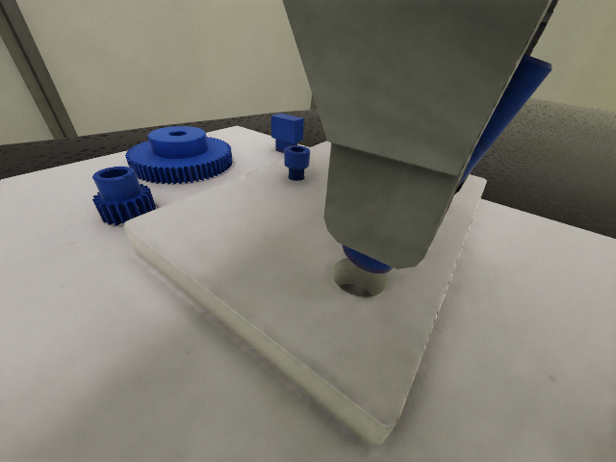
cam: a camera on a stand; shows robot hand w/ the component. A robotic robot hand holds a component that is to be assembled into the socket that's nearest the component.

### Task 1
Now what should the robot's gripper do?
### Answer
Swing the component's upper end 13 degrees left and 4 degrees away from the camera, pivoting on its leading end. Shift the component 0.8 mm left and 1.7 mm away from the camera. Then slide it straight in.
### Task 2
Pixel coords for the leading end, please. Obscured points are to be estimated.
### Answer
(368, 251)
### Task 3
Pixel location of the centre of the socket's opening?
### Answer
(359, 275)
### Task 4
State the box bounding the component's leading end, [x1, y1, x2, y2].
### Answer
[341, 230, 395, 274]
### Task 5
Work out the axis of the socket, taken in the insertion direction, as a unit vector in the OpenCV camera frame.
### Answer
[-0.06, 0.80, 0.59]
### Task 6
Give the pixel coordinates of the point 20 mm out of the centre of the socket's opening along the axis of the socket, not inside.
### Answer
(372, 222)
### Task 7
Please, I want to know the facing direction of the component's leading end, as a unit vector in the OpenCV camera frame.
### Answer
[-0.25, 0.69, 0.68]
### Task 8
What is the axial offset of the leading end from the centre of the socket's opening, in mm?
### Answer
11.5
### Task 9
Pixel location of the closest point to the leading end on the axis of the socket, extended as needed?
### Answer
(366, 246)
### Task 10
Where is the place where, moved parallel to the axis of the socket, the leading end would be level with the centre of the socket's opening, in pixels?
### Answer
(360, 279)
